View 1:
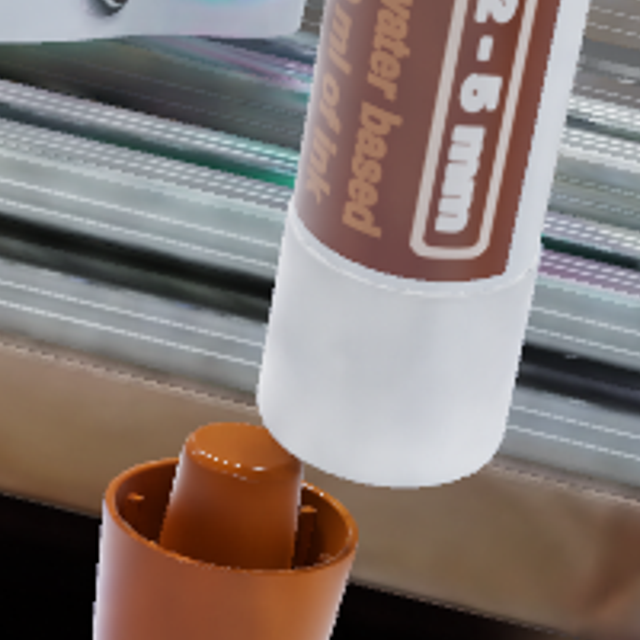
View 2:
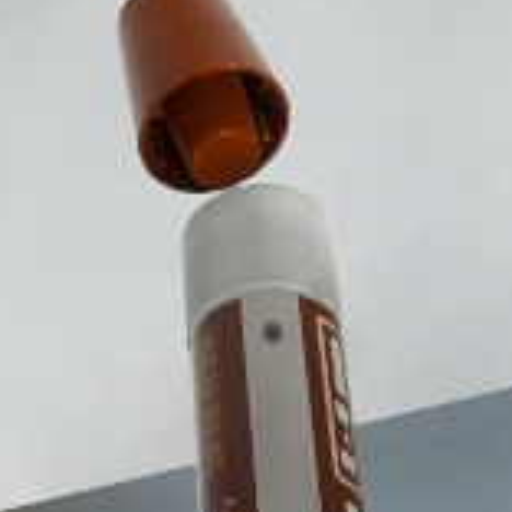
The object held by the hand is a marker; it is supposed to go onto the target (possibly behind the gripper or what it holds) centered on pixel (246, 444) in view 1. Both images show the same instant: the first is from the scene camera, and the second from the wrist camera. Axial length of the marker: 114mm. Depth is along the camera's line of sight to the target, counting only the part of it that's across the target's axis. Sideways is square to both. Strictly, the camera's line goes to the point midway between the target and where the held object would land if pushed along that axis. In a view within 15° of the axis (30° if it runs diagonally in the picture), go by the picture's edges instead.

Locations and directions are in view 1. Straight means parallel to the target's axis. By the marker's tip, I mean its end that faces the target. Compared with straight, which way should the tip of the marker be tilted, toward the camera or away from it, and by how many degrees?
Toward the camera, 11°
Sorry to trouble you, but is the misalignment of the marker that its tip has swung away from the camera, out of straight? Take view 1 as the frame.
Yes
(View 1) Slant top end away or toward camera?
away
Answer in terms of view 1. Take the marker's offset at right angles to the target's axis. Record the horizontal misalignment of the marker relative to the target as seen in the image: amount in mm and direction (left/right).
9 mm right
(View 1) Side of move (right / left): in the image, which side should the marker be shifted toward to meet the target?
Left
